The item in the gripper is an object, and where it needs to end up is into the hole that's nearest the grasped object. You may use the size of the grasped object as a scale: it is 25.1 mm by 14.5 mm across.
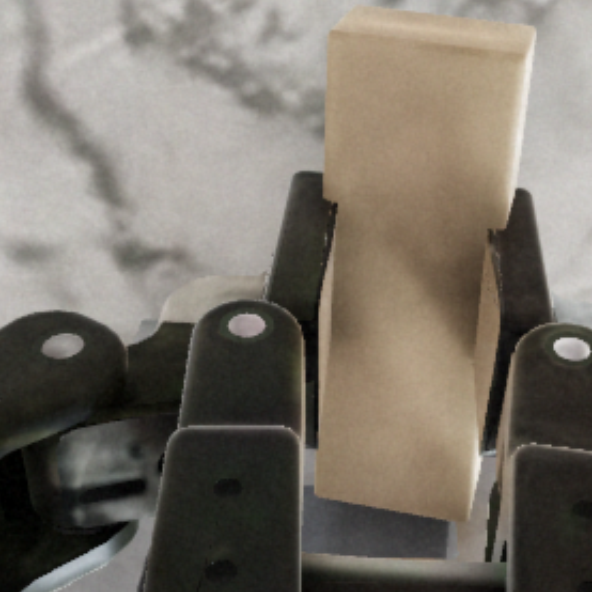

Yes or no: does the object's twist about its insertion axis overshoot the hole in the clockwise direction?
Yes
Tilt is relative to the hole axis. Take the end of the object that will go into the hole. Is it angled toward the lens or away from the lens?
Toward the lens
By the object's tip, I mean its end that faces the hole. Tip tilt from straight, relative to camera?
2° toward the camera.
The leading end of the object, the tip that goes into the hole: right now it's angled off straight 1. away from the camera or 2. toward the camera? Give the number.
2
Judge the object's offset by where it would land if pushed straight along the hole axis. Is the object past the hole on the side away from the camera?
Yes
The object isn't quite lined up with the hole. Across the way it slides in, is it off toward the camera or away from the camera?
away
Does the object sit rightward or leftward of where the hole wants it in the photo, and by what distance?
Rightward, 4 mm
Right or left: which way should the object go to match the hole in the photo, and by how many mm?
Left, 4 mm
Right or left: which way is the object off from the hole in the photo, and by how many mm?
Right, 4 mm
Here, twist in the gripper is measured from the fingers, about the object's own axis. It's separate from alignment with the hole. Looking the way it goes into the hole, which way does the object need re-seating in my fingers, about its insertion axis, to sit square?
Counterclockwise
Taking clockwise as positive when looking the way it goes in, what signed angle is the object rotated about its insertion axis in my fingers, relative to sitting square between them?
10°
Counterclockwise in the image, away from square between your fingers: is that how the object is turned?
No
